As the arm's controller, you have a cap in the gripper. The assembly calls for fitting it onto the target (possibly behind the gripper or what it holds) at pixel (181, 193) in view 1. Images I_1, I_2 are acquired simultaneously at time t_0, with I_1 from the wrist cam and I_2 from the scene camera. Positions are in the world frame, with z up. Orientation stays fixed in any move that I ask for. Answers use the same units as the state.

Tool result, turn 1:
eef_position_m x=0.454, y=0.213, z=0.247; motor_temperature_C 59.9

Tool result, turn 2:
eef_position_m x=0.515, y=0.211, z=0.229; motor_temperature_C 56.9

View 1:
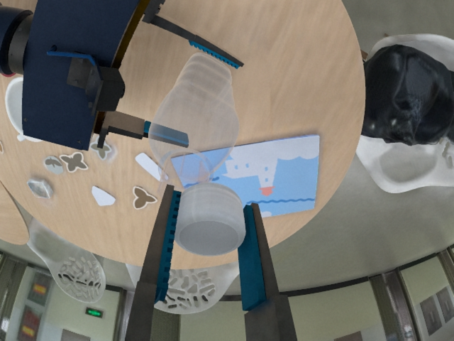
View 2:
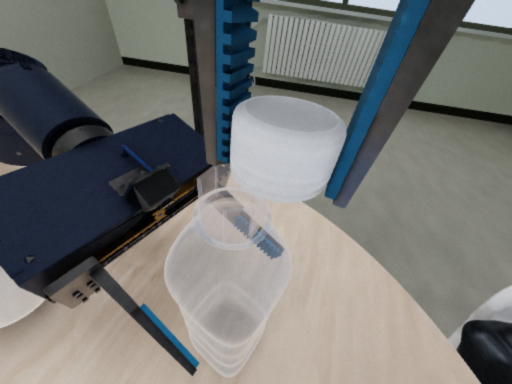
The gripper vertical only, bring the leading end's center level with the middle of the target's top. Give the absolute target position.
x=0.515, y=0.211, z=0.221

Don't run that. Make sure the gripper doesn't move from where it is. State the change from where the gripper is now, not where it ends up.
x=0.000, y=0.000, z=0.000

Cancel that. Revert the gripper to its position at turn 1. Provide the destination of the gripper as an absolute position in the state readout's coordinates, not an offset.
x=0.454, y=0.213, z=0.247

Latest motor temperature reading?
56.9 C
